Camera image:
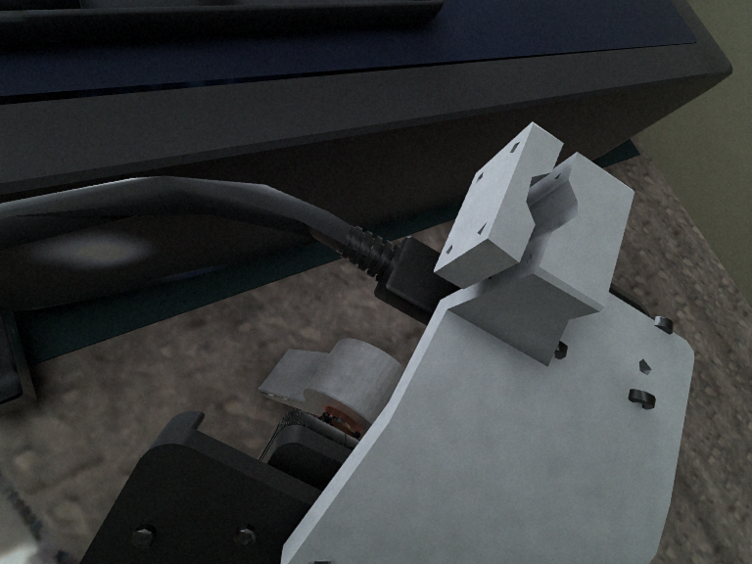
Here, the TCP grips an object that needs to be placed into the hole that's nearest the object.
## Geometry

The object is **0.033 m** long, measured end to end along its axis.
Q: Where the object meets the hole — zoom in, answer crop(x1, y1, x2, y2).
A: crop(290, 360, 390, 460)
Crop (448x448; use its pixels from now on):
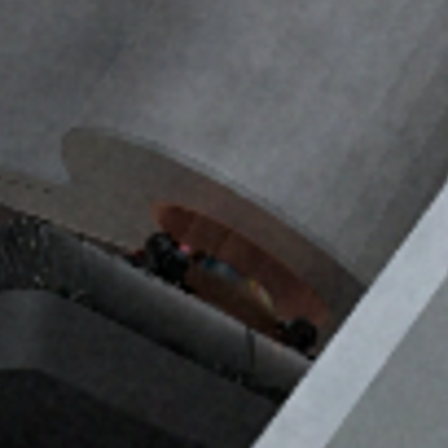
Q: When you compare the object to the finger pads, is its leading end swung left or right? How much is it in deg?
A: Can't tell exactly from this view: somewhere between 12° left and 23° right. I'd look again from closer, or from another side.
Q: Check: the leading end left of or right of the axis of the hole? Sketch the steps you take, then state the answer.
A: Leading end at (212, 269), hole at (240, 266)
Gap along the axis ≈ 0.9 mm
Pushed straight in, it lands at (217, 261)
Its miss has a component of 22.0 px left
Scale that way ≈ 11.14 px/mm
Offset = 22.0 / 11.14 = 2.0 mm
Answer: Left
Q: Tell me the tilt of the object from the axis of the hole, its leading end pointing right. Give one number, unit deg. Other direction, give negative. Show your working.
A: Leading end at (212, 269)
10 mm back along its center line: (164, 375)
If it were straight, that would be at (151, 367)
The difference has a component of 16.0 px right
At about 11.39 px/mm, that's 16.0 / 11.39 = 1.4 mm
Its rear end leans asin(1.4 / 10) = 8° that way, so its leading end points left
Answer: -8
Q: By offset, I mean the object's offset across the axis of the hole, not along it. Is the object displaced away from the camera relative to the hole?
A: Yes
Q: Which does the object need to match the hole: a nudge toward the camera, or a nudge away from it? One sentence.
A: It needs a nudge toward the camera.
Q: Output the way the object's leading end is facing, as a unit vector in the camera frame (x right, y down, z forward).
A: [0.38, -0.79, 0.48]
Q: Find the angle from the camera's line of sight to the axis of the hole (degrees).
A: 76°
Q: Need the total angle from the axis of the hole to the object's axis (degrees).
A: 8°
